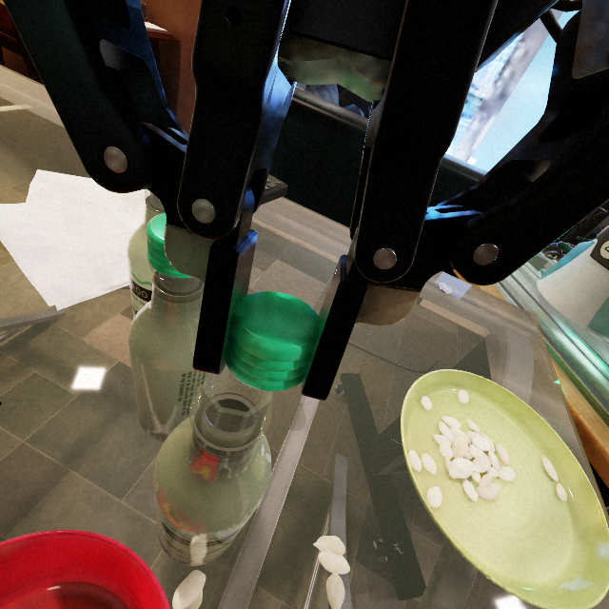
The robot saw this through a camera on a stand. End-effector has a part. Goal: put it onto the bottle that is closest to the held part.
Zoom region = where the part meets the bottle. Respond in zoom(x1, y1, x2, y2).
zoom(180, 270, 350, 440)
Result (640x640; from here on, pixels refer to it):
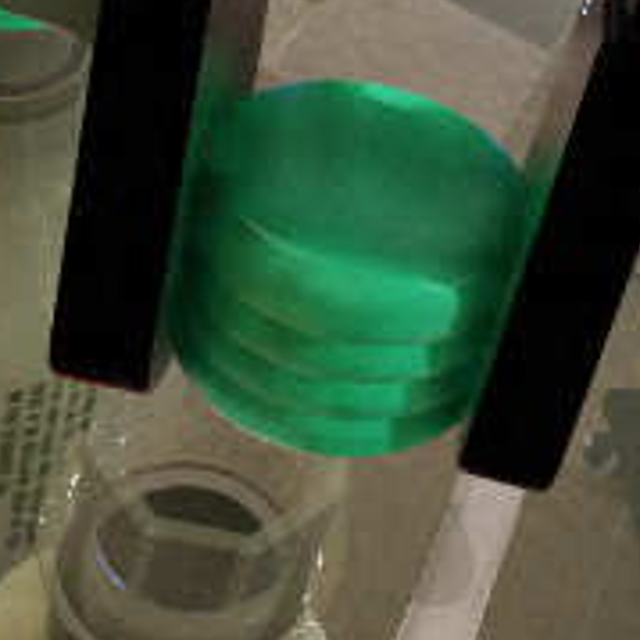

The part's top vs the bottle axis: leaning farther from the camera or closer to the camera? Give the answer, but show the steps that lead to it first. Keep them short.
If it were straight, the part would be seen about 37° from end-on
It's seen about 46° from end-on
Its top leans 46 - 37 = 9° farther from the camera, so its leading end points closer to the camera
So: Farther

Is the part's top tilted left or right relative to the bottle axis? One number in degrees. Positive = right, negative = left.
-5

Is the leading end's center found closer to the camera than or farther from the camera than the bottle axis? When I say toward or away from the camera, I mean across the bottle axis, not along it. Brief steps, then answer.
Leading end at (332, 334), bottle at (227, 425)
Gap along the axis ≈ 2.7 mm
Pushed straight on, it lands at (325, 353)
Its miss has a component of 97.9 px farther from the camera
Scale that way ≈ 10.91 px/mm
Offset = 97.9 / 10.91 = 9.0 mm
So: Farther

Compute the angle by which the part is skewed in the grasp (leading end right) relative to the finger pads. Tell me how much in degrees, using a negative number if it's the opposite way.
-1

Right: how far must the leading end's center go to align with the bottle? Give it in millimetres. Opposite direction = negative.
-5.5

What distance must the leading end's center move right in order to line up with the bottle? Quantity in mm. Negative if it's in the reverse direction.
-5.5
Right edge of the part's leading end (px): (488, 374)
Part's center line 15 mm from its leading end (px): (367, 188)
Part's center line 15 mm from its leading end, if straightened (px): (377, 214)
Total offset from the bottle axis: 10.5 mm
